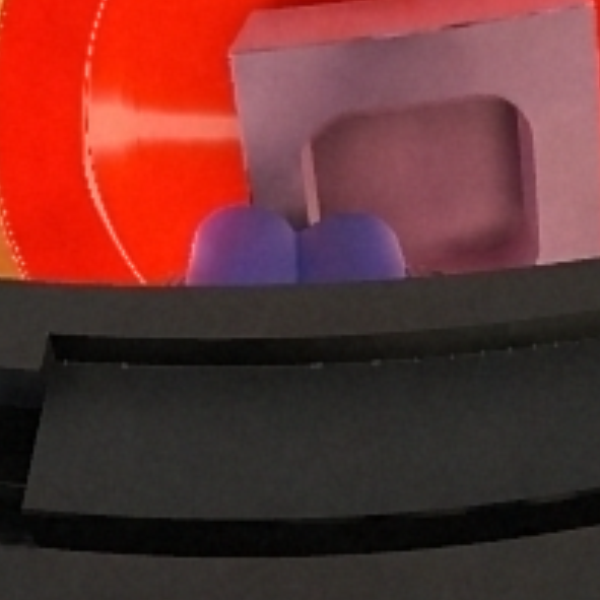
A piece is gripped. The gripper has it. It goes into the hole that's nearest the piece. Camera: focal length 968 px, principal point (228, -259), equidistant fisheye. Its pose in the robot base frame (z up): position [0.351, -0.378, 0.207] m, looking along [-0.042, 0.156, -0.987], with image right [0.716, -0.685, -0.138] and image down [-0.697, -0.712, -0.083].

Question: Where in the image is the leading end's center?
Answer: (291, 297)
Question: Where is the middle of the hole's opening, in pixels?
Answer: (423, 208)
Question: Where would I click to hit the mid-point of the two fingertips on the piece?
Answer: (287, 291)
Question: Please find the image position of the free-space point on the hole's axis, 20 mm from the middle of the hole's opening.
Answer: (429, 255)
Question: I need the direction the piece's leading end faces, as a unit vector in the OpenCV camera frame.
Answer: [0.05, 0.11, 0.99]
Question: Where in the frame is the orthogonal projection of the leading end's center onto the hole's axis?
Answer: (426, 229)
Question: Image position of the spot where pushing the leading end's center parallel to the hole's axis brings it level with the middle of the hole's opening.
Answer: (295, 273)
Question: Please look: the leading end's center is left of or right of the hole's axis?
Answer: left
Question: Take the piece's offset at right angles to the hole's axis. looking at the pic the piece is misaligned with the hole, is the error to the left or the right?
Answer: to the left
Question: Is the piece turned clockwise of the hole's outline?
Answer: Yes.
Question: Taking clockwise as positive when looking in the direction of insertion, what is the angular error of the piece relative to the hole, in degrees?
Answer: 13°
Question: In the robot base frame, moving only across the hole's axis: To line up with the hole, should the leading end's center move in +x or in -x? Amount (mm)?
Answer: +x, 26 mm
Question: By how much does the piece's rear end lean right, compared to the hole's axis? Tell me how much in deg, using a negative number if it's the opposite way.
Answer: 5
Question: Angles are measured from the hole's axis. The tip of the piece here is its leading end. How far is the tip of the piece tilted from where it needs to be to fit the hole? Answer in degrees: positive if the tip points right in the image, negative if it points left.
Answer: -5°
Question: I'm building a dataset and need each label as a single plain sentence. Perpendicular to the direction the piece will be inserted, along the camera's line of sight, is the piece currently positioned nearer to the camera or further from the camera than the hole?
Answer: It is positioned further from the camera.
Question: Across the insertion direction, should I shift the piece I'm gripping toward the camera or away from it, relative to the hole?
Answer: I should shift it toward the camera.
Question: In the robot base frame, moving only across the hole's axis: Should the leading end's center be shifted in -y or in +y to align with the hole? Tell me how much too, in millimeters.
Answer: -y, 6 mm
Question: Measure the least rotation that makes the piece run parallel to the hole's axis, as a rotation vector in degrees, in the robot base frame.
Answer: [-3, -5, 0]
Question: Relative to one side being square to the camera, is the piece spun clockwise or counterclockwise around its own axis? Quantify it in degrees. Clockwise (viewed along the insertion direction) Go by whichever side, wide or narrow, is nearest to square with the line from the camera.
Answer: clockwise, 8°
